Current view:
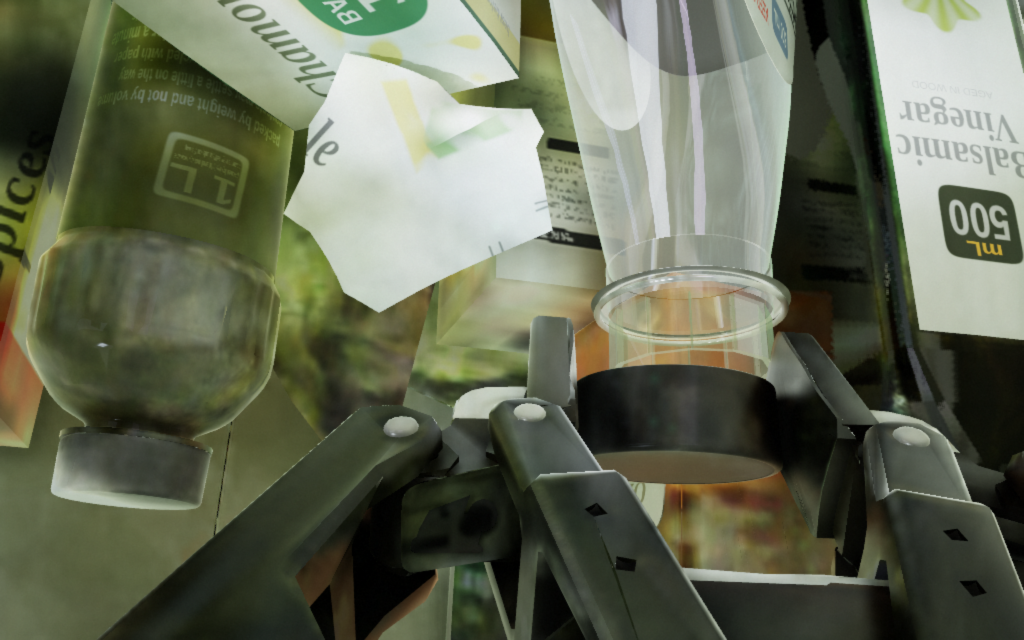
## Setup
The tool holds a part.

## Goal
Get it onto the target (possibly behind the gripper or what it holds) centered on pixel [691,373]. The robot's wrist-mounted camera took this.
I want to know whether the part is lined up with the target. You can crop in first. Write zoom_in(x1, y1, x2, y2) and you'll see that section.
zoom_in(390, 170, 820, 600)
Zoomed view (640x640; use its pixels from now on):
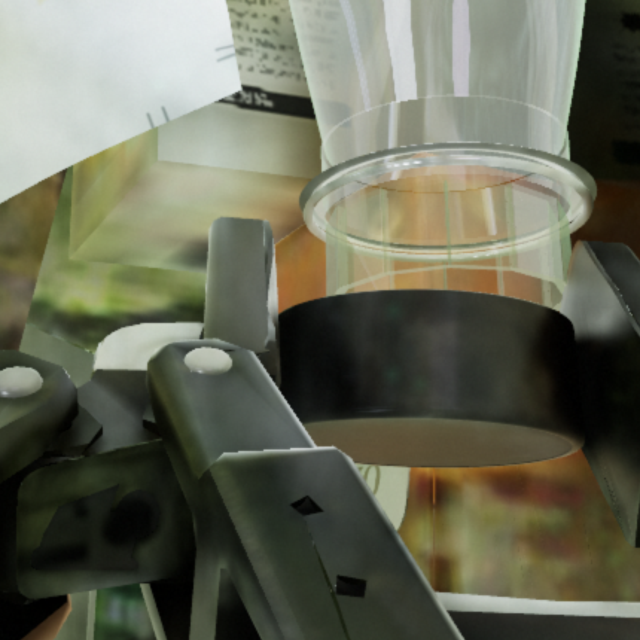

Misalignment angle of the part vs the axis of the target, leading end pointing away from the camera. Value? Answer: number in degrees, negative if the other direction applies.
-2

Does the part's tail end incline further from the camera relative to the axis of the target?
yes

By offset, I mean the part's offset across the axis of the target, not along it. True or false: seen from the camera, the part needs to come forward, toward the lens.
False
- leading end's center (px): [418, 327]
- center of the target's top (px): [448, 303]
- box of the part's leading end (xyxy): [269, 287, 573, 359]
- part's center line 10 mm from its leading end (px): [419, 404]
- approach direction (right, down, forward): [0.04, -0.94, 0.34]
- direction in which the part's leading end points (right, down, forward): [0.04, -0.95, 0.31]
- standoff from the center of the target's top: 6 mm
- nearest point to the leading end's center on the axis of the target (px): [450, 347]
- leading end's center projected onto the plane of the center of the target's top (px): [417, 280]
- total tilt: 2°
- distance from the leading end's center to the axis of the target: 11 mm
